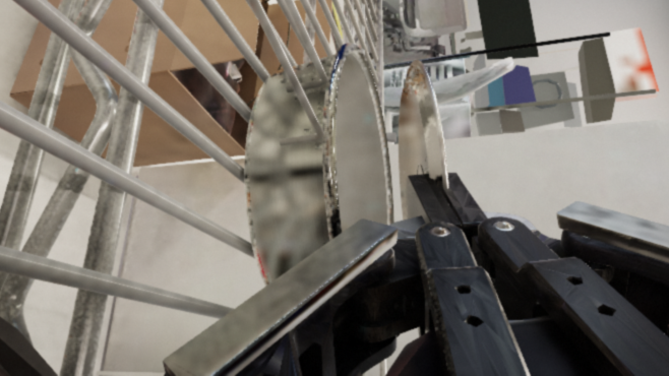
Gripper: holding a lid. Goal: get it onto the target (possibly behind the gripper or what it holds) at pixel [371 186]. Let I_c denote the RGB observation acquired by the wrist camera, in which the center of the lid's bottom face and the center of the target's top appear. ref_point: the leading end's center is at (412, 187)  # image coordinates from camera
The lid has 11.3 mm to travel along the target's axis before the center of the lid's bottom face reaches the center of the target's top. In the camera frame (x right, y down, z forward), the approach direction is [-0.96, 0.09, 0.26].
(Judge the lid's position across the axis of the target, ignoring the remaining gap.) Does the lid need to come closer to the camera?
Yes.
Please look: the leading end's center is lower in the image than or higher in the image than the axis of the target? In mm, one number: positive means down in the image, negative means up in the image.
1.6
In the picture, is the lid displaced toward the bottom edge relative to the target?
Yes
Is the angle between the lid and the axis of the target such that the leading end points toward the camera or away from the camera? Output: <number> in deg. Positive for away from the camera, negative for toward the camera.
-14
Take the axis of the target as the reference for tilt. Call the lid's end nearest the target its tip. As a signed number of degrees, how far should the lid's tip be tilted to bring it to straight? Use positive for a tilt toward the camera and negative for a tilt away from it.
-14°
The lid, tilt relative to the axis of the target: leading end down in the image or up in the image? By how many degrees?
1° up
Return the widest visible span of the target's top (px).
293
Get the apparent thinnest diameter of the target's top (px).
56
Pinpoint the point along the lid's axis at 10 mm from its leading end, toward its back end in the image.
(437, 185)
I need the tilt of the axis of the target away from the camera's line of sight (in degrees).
79
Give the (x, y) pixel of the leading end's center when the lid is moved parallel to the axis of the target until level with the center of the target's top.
(383, 189)
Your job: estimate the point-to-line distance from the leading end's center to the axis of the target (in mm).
26.4
